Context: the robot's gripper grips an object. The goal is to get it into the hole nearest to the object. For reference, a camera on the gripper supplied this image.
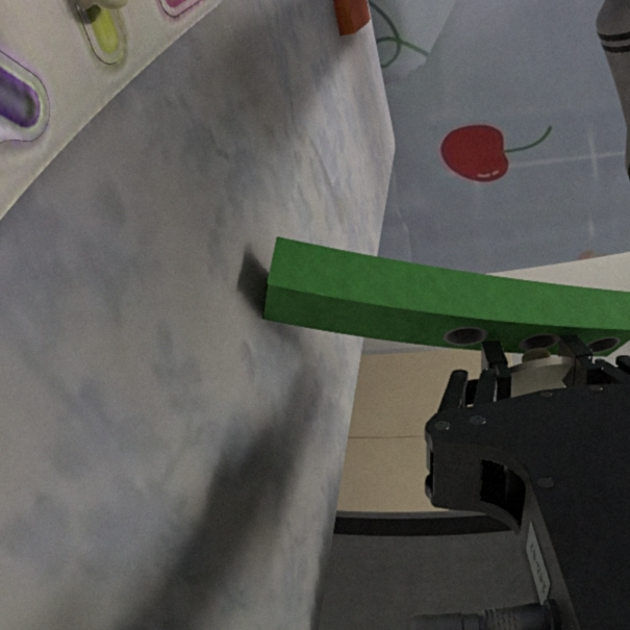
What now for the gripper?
Shift the object 2.2 mm right and 1.9 mm towards the camera. Then slide it straight in.
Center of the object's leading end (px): (534, 350)
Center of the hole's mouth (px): (539, 342)
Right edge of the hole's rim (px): (556, 339)
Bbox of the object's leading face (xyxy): [522, 345, 547, 355]
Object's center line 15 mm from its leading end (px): (539, 382)
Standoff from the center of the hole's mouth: 2.6 mm
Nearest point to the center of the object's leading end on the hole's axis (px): (539, 348)
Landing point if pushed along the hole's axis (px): (534, 345)
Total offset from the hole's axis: 3.0 mm
